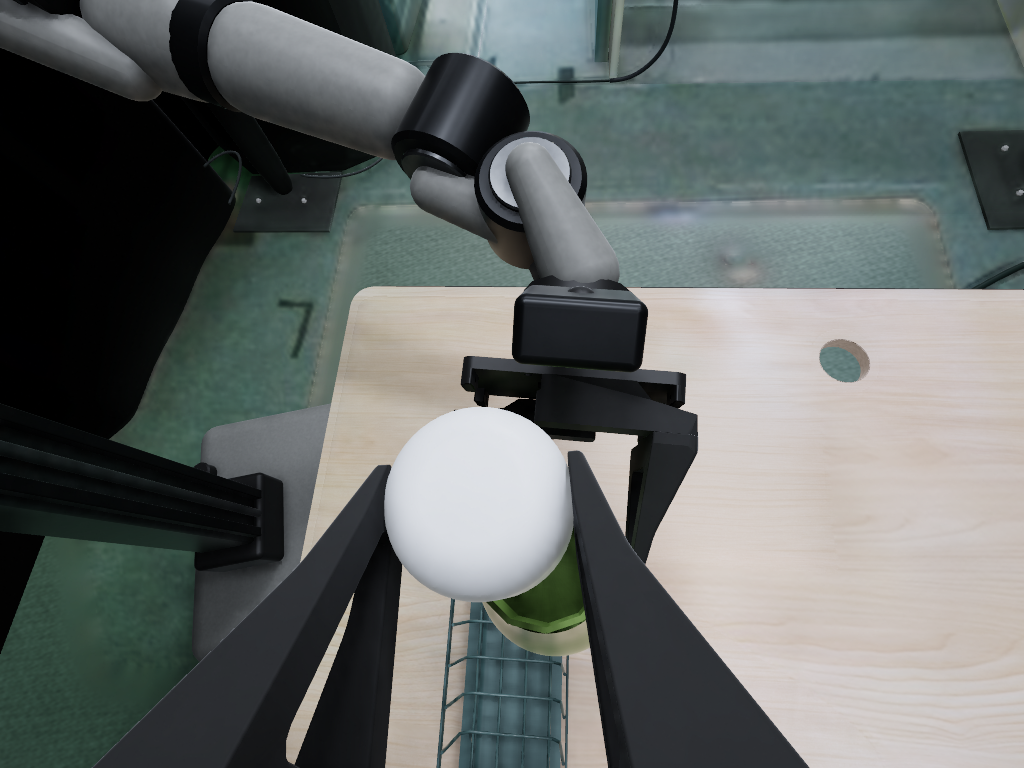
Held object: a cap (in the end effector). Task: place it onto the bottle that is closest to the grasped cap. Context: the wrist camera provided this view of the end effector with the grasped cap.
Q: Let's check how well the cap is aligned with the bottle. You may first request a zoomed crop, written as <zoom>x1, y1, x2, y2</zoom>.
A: <zoom>370, 330, 750, 710</zoom>
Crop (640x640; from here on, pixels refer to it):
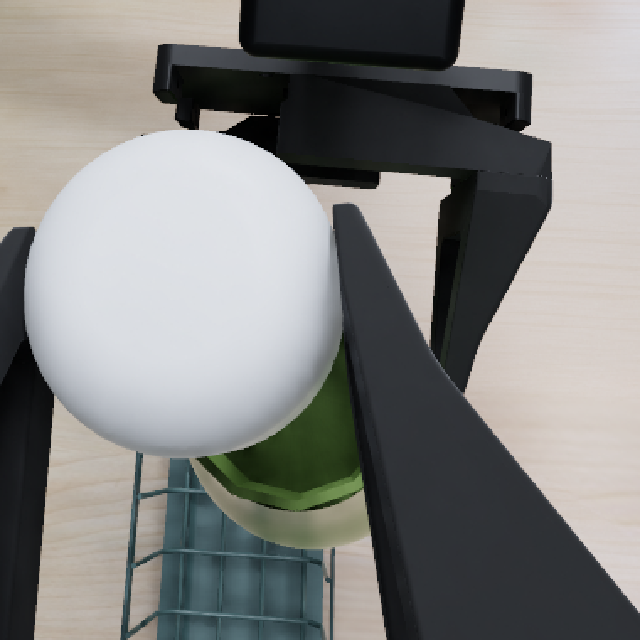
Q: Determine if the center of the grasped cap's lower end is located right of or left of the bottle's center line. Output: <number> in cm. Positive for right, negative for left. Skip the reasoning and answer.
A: -1.27
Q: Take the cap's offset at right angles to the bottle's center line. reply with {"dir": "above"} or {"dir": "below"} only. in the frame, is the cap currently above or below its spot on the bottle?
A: {"dir": "above"}
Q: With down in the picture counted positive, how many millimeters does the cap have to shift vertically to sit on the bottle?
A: 10.6 mm
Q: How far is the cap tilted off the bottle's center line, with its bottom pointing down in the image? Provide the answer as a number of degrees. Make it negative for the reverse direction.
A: -1
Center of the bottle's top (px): (288,377)
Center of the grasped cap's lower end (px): (203,303)
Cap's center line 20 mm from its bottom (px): (183,284)
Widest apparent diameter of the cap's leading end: 288 px
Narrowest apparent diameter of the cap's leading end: 276 px
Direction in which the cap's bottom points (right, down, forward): [0.09, 0.35, 0.93]
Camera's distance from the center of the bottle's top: 14.5 cm
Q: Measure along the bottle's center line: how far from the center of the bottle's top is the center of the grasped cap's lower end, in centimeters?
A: Unclear when looking along the axis: probably 0.20 to 1.80 cm. A side view would settle it.
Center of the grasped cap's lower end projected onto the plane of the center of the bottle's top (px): (207,308)
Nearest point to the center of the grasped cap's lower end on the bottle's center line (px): (287,374)
